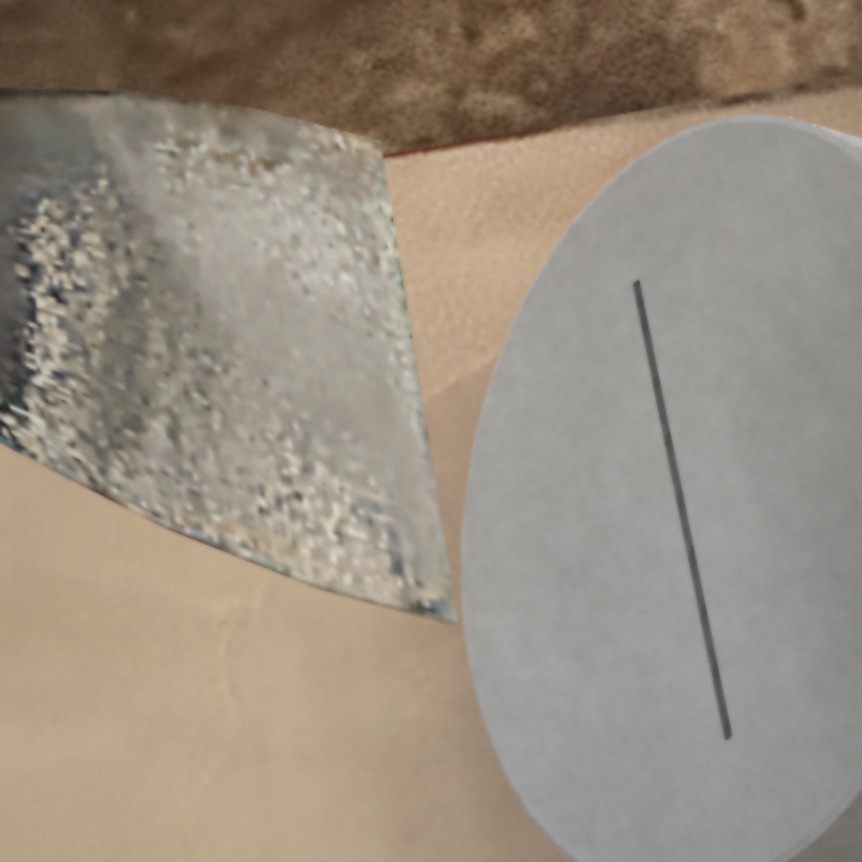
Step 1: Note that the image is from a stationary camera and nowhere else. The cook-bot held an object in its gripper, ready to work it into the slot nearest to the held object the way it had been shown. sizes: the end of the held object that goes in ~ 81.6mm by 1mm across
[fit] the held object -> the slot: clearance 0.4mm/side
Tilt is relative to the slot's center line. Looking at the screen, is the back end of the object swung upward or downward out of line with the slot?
upward
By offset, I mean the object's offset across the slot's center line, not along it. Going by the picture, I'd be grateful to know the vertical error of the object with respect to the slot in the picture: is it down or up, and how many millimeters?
Up, 11.8 mm
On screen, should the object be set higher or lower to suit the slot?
lower
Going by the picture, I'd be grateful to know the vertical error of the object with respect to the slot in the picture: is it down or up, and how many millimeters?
Up, 11.8 mm
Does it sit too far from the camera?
No.
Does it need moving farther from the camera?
Yes.
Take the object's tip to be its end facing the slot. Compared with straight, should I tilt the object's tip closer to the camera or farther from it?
Closer to the camera.
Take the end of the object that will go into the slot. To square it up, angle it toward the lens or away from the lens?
Toward the lens
